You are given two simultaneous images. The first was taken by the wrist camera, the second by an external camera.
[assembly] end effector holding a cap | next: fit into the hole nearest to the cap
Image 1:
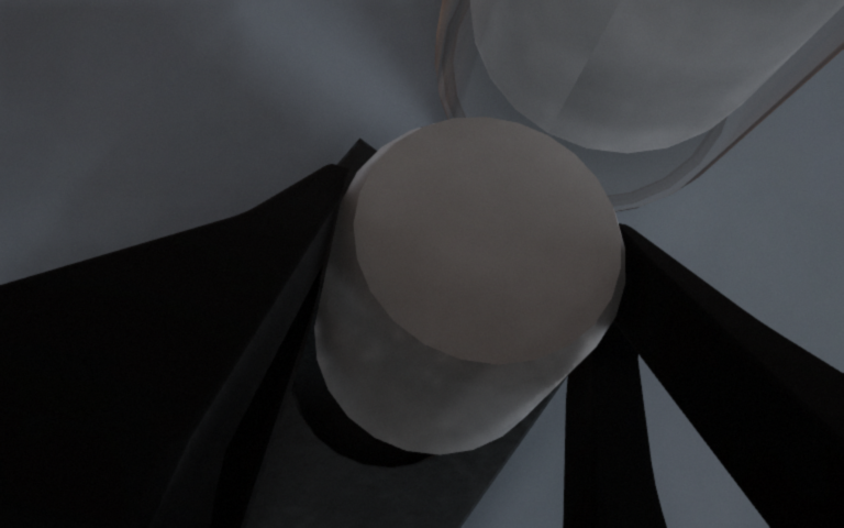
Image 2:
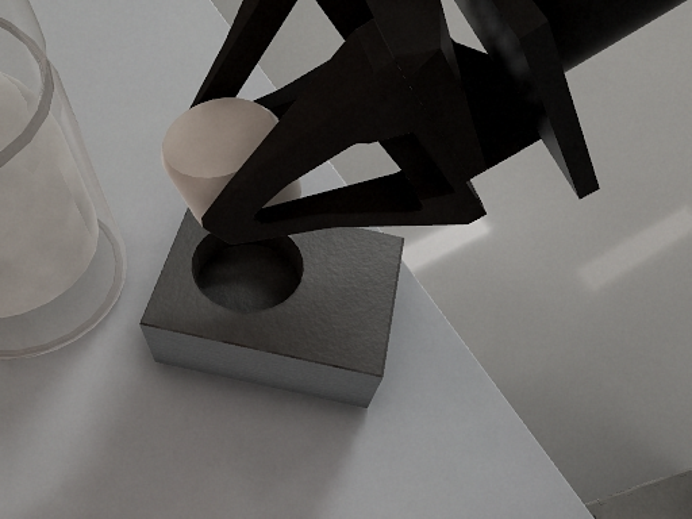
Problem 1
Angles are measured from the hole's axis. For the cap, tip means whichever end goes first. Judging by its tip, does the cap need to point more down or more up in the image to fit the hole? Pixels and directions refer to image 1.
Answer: up
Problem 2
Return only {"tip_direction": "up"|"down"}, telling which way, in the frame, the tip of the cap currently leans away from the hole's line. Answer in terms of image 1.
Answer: {"tip_direction": "down"}
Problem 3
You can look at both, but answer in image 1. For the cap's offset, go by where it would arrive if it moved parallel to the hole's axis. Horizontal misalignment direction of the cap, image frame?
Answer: right
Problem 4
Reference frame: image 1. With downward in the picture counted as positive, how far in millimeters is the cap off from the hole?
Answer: +1.8 mm
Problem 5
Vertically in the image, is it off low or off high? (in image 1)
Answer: Low
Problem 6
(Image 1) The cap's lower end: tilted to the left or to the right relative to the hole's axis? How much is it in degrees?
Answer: 7° left
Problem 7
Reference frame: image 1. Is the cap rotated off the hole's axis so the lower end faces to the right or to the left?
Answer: Left
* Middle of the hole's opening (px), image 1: (396, 353)
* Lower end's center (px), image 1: (438, 329)
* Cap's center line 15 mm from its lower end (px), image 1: (462, 285)
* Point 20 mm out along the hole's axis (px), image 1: (402, 337)
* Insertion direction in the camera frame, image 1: [-0.08, 0.25, 0.97]
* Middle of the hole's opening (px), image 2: (248, 264)
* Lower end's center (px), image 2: (246, 195)
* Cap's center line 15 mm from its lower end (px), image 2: (233, 166)
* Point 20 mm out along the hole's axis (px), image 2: (247, 236)
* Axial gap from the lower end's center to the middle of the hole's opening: 38.5 mm
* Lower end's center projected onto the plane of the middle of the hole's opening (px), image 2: (248, 254)
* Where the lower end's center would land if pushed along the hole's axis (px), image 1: (417, 363)
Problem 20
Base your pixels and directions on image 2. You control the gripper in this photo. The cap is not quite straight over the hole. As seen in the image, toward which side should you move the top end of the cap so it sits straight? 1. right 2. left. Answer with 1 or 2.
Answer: 1
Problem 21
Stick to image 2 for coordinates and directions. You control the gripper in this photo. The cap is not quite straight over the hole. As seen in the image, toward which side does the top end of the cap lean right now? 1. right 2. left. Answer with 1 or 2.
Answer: 2
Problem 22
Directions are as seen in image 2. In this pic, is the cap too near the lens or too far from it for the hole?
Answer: Too far
